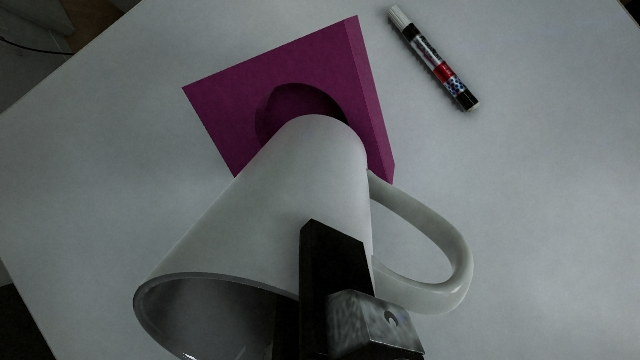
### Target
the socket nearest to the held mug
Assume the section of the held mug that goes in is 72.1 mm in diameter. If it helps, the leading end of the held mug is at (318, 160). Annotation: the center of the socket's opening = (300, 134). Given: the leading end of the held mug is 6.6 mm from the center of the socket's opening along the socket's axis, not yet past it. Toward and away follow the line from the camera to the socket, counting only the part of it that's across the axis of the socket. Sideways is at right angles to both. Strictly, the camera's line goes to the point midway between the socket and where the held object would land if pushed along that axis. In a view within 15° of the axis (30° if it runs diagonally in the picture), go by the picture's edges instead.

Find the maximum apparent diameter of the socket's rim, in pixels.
103
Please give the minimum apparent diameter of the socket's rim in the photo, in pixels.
86
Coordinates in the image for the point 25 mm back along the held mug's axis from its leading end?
(311, 179)
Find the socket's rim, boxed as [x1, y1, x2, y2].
[254, 82, 350, 177]
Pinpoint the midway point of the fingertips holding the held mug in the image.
(322, 240)
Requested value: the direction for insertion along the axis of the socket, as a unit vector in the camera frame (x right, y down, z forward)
[0.28, -0.55, 0.79]
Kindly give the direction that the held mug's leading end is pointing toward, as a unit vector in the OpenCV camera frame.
[0.17, -0.57, 0.80]
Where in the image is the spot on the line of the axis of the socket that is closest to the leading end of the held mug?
(297, 138)
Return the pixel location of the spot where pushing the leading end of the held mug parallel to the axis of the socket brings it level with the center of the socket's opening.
(320, 155)
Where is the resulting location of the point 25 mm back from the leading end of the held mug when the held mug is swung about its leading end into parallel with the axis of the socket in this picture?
(307, 178)
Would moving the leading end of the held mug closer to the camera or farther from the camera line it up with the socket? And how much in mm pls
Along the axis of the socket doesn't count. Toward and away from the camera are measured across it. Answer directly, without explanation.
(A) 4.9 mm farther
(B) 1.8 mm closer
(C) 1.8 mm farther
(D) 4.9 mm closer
D
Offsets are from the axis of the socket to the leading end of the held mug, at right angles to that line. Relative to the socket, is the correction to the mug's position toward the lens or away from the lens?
Toward the lens
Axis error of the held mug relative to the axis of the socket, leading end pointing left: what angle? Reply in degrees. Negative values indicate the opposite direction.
6
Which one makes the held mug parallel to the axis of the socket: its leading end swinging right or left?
Right
